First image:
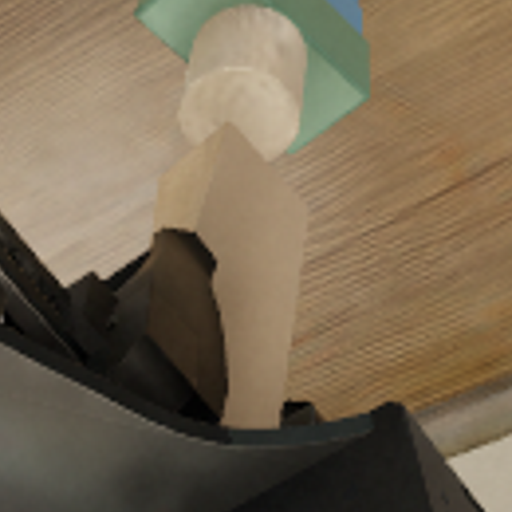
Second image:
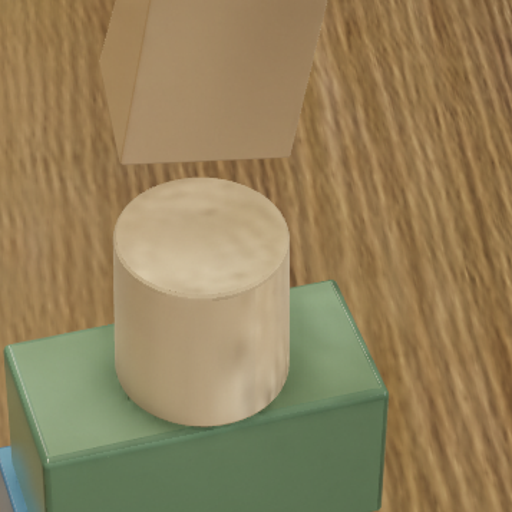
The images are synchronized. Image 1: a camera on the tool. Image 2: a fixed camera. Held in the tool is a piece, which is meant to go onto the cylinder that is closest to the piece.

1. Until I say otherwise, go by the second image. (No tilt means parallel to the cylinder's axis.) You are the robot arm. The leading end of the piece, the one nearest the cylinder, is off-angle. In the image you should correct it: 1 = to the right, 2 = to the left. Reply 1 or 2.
1

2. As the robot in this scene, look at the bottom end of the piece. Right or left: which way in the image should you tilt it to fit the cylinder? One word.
right

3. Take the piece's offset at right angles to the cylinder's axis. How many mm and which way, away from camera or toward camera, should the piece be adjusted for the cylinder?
2 mm away from the camera.

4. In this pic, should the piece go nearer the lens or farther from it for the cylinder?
Farther

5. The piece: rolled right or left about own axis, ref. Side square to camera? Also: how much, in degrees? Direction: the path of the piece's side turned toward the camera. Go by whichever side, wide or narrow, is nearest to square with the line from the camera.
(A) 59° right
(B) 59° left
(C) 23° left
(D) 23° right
D

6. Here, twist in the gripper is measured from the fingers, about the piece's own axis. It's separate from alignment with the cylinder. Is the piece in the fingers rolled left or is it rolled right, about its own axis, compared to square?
right

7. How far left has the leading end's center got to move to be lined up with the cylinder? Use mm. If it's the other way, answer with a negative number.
-1

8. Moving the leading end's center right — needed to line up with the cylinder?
yes

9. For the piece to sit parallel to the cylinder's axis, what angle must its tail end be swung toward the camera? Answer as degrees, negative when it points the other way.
-8

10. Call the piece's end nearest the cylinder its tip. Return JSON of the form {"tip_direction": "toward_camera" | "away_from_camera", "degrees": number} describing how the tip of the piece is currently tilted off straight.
{"tip_direction": "away_from_camera", "degrees": 8}
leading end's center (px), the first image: (237, 188)
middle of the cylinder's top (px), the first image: (239, 120)
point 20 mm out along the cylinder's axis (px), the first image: (231, 169)
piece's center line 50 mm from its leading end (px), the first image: (224, 307)
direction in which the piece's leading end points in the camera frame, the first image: [0.02, -0.43, 0.90]
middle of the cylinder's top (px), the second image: (200, 233)
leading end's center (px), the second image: (193, 117)
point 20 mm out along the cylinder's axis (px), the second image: (200, 141)
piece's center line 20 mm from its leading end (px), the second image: (216, 31)
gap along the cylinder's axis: 27 mm
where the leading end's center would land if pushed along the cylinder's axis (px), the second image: (194, 241)
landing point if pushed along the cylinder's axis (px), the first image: (247, 120)

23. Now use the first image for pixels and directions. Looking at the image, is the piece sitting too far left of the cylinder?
No
